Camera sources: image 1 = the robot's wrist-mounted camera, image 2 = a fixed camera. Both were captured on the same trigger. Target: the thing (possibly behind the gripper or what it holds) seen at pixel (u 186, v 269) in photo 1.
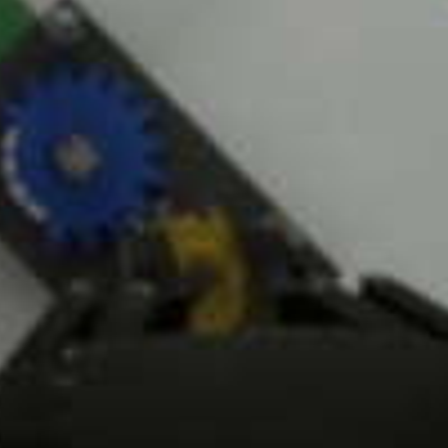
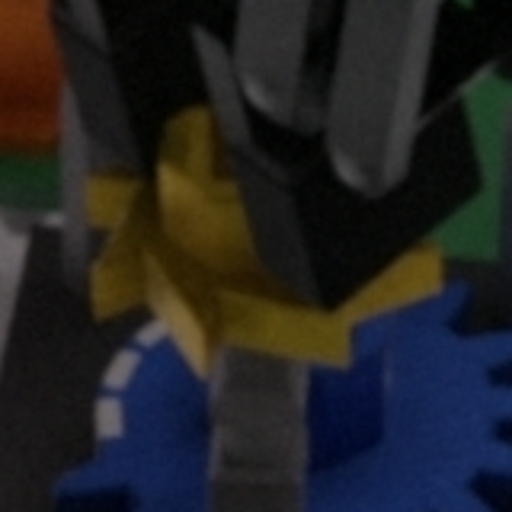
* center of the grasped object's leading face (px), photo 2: (263, 259)
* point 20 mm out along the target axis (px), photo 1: (201, 283)
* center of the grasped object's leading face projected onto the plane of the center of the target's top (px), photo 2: (262, 359)
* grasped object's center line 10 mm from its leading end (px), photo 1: (202, 286)
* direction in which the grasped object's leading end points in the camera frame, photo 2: [-0.03, 0.77, 0.64]
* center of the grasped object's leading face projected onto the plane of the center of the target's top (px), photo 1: (186, 268)
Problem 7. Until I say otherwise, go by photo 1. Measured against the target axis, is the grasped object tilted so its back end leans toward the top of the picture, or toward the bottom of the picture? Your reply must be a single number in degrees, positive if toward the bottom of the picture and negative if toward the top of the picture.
3
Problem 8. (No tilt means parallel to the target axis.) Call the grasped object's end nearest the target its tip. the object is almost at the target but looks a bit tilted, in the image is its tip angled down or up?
its tip is angled up.
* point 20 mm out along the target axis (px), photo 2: (260, 182)
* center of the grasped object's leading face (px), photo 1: (194, 275)
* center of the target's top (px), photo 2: (258, 359)
